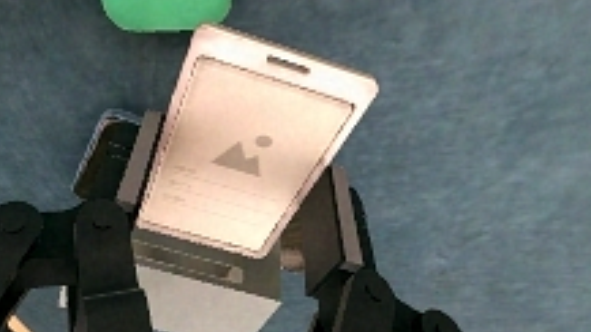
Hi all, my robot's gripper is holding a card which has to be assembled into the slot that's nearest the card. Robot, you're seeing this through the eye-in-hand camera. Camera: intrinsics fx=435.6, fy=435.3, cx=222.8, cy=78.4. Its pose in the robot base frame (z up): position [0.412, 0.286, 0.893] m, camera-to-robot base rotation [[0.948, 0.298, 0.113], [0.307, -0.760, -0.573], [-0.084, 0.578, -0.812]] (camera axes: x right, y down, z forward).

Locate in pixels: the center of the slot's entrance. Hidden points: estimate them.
[168, 257]
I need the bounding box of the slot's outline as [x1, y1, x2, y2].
[100, 233, 233, 280]
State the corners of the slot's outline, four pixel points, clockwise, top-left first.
[104, 233], [233, 267], [232, 280], [100, 246]
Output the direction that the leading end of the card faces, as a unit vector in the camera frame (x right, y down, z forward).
[-0.31, 0.77, 0.56]
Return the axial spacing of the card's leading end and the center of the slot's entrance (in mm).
18.5 mm
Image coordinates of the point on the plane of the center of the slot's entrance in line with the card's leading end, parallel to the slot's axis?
[186, 262]
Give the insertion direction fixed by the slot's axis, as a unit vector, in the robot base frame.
[0.00, -1.00, 0.00]
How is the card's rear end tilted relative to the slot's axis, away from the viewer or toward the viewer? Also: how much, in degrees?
Away, 1°
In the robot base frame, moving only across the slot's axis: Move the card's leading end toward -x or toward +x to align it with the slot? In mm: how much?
-x, 7.8 mm
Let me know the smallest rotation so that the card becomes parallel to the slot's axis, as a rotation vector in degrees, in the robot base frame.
[1, 0, 0]
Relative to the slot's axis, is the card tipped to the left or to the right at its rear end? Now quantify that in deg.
0°
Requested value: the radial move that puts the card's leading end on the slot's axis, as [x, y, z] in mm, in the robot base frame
[-7.8, 0.0, -0.3]
